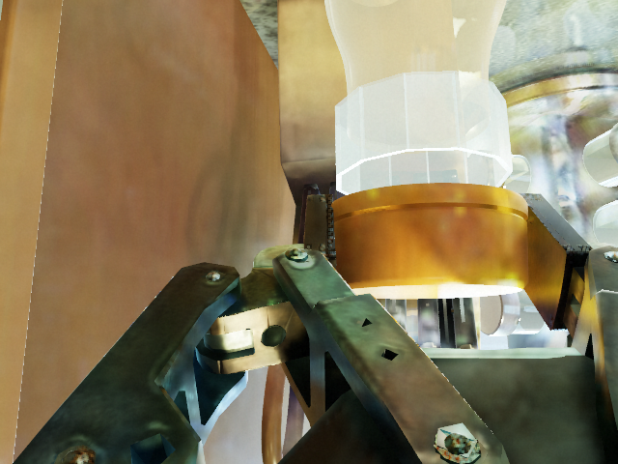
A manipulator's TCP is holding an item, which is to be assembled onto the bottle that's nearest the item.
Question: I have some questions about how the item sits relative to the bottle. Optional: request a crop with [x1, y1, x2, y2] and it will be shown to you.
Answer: [258, 80, 618, 440]
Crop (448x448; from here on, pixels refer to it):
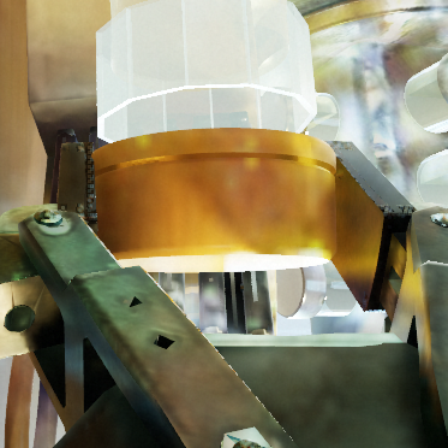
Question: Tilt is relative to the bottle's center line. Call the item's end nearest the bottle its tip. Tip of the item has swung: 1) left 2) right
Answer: 2
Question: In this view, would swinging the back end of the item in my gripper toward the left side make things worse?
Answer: Yes
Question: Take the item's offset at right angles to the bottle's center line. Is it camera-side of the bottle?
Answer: No.
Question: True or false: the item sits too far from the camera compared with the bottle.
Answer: True
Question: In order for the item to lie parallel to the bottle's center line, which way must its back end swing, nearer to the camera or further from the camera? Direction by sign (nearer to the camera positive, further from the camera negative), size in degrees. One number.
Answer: 3
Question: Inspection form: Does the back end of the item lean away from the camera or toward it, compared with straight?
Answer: The back end leans 3° away from the camera.
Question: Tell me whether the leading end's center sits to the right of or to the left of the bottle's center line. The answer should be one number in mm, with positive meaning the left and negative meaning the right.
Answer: 0
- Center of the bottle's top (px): [202, 126]
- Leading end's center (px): [206, 158]
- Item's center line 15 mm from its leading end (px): [208, 225]
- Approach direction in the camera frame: [-0.01, -0.97, 0.25]
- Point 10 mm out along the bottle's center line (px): [205, 169]
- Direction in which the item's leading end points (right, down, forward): [0.01, -0.98, 0.19]
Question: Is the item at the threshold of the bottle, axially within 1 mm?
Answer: No
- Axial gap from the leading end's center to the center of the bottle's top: 7 mm
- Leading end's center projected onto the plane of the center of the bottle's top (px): [204, 130]
